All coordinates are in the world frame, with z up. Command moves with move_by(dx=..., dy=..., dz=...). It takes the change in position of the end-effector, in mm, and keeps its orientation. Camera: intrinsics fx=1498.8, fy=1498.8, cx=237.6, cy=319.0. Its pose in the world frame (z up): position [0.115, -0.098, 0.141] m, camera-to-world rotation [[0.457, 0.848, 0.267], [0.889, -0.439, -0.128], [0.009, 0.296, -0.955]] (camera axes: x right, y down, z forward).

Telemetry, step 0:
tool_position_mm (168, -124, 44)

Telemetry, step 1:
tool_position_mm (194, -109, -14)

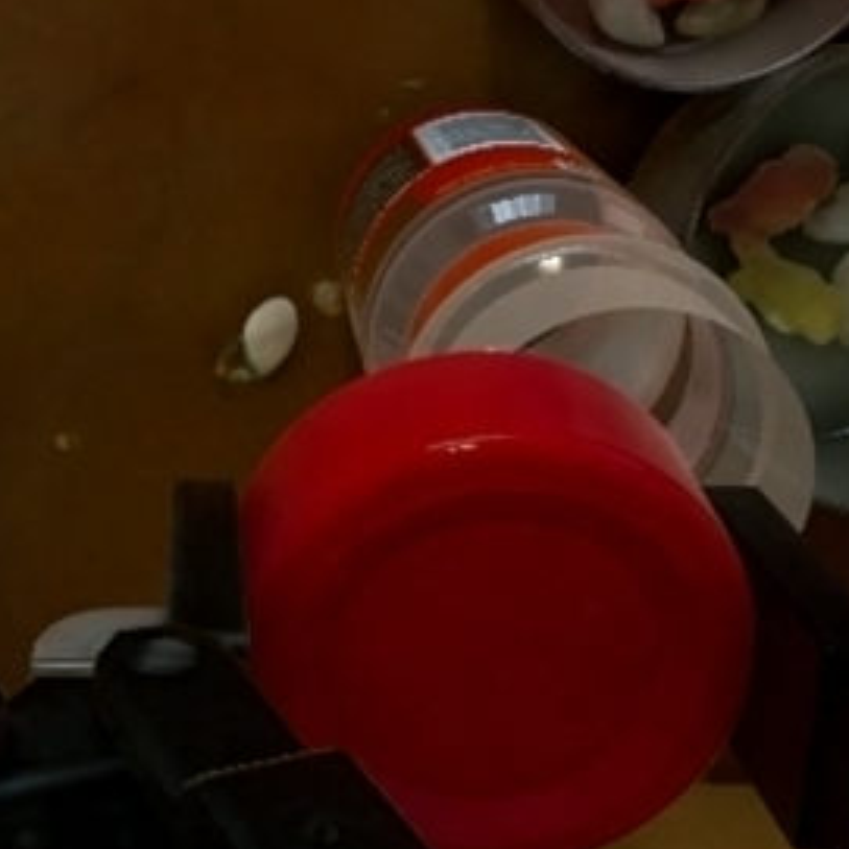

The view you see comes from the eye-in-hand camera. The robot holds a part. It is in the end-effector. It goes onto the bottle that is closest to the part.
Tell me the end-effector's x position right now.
194
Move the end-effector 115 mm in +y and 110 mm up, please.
move_by(dx=0, dy=115, dz=110)
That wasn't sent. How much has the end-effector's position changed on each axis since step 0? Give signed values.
(26, 15, -58)
